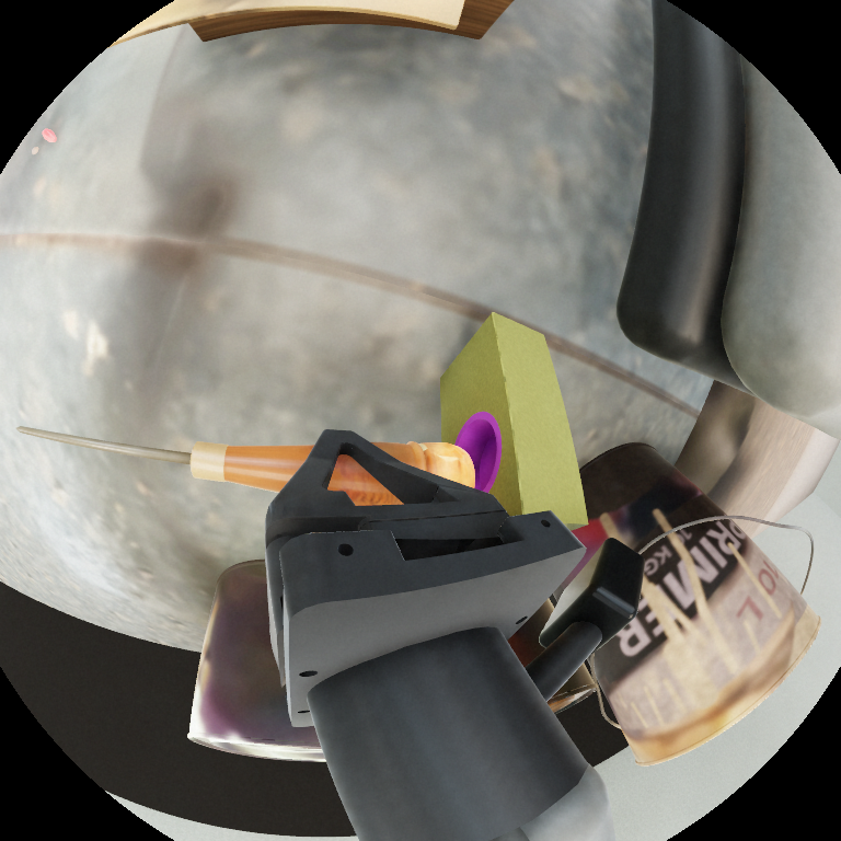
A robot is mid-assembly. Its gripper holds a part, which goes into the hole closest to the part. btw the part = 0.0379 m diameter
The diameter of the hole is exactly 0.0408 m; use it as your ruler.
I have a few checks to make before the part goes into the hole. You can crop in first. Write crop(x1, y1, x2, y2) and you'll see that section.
crop(100, 200, 570, 670)
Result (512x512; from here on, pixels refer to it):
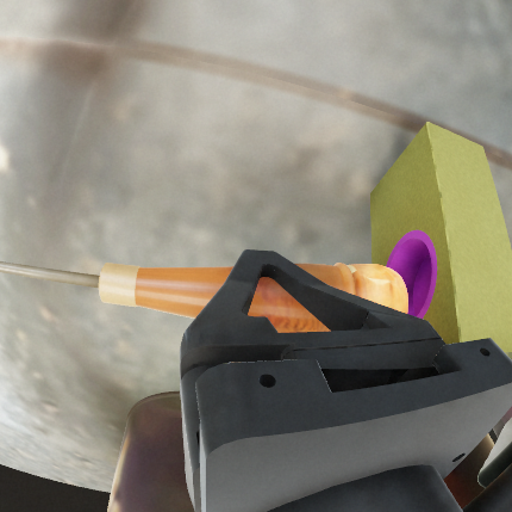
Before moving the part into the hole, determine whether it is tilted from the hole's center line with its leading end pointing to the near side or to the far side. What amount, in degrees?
1 deg to the far side
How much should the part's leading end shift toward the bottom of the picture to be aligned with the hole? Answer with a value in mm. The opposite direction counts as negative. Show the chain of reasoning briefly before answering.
Leading end at (392, 305), hole at (405, 281)
Gap along the axis ≈ 1.3 mm
Pushed straight in, it lands at (395, 306)
Its miss has a component of 26.3 px toward the bottom of the picture
Scale that way ≈ 2.15 px/mm
Offset = 26.3 / 2.15 = 12.2 mm
=> -12.2
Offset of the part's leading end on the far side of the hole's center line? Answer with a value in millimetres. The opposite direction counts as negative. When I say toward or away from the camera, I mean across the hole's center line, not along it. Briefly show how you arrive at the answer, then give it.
Leading end at (392, 305), hole at (405, 281)
Gap along the axis ≈ 1.3 mm
Pushed straight in, it lands at (395, 306)
Its miss has a component of 5.9 px to the far side
Scale that way ≈ 1.06 px/mm
Offset = 5.9 / 1.06 = 5.6 mm
=> +5.6
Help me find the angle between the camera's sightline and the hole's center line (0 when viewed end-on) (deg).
60
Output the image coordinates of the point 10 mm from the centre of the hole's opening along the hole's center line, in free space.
(386, 277)
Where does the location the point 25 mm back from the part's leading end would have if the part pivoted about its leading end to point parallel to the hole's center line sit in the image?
(343, 297)
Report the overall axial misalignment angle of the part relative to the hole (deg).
7
